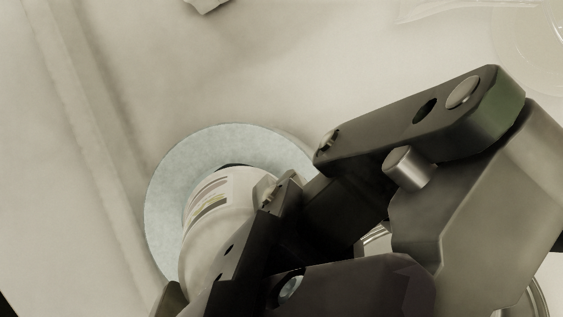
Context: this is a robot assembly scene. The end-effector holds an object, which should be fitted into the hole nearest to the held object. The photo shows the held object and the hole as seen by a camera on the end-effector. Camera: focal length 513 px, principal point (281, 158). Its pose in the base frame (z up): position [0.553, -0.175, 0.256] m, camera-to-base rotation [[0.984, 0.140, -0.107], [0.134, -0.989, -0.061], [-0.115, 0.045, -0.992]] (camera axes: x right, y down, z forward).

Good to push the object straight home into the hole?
Not yet. Swing the object's back end 11.0 degrees left and 6.9 degrees up in the image, pivoting on its leading end. Shift the object 0.47 cm left and 0.06 cm down in the image. Then push it straight in.
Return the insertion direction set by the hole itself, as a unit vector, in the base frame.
[0.00, 0.00, -1.00]
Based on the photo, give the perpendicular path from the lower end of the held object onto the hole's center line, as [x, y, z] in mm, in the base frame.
[-4.5, -1.2, 0.0]
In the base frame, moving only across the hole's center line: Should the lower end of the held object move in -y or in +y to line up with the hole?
-y
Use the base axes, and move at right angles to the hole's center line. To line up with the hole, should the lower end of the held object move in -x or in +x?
-x
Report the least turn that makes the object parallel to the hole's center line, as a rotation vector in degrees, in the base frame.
[-5, -12, 0]
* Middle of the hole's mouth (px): (235, 219)
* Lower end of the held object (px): (241, 222)
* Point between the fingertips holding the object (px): (238, 252)
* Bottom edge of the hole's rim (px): (235, 274)
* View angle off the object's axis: 16.6 degrees
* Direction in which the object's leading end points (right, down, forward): [-0.08, -0.17, 0.98]
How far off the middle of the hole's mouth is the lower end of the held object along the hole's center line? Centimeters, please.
Hard to tell when looking along the axis: probably 0.00 to 1.80 cm. A look from the side would help.
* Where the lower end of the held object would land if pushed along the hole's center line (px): (246, 217)
